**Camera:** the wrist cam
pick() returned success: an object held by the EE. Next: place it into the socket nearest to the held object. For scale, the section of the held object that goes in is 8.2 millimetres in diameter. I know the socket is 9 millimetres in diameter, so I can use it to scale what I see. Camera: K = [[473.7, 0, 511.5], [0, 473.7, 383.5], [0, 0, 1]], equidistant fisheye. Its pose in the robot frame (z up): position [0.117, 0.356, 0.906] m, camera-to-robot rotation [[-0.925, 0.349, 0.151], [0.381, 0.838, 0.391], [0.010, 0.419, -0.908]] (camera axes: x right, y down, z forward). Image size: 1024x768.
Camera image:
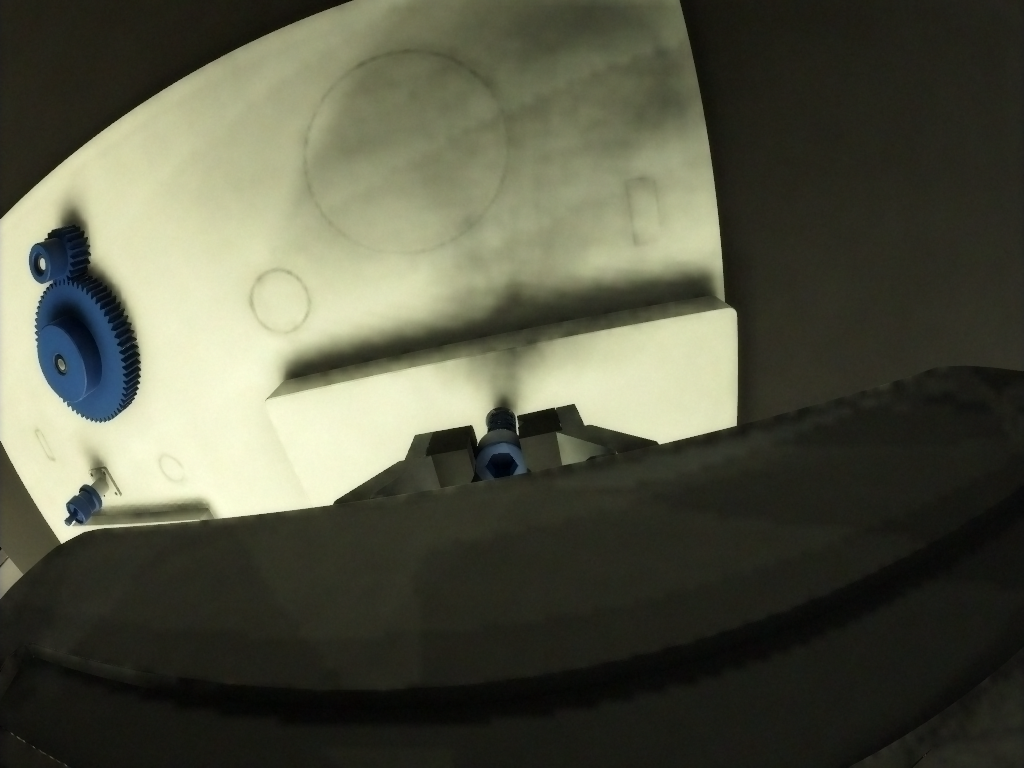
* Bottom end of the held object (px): (501, 422)
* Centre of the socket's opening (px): (501, 421)
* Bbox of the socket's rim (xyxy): [486, 407, 516, 434]
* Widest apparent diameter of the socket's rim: 30 px
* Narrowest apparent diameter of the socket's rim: 26 px
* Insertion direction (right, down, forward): [-0.01, -0.42, 0.91]
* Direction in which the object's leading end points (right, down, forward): [-0.01, -0.30, 0.95]
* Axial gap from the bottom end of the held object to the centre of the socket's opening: 3.6 mm
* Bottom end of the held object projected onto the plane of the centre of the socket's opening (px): (502, 416)
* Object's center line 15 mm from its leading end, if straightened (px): (501, 449)
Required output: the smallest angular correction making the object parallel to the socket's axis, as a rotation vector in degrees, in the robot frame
[-7, 3, 0]
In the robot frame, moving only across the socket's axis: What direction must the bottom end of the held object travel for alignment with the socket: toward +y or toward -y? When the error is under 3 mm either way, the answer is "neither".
neither
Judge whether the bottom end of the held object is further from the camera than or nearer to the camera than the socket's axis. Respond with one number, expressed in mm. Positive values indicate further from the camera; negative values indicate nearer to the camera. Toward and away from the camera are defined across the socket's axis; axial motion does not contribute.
-1.8
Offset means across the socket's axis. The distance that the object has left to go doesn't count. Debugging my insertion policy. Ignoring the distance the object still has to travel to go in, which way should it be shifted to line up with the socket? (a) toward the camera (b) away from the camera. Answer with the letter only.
b
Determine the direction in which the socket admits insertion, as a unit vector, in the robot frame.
[0.00, 0.00, -1.00]
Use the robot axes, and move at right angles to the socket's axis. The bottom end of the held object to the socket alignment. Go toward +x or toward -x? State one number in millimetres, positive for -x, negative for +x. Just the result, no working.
-1.0
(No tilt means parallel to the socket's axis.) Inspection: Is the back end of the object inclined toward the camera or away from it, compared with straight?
The back end is inclined 7° toward the camera.
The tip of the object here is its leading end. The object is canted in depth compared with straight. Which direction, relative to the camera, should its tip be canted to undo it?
Toward the camera
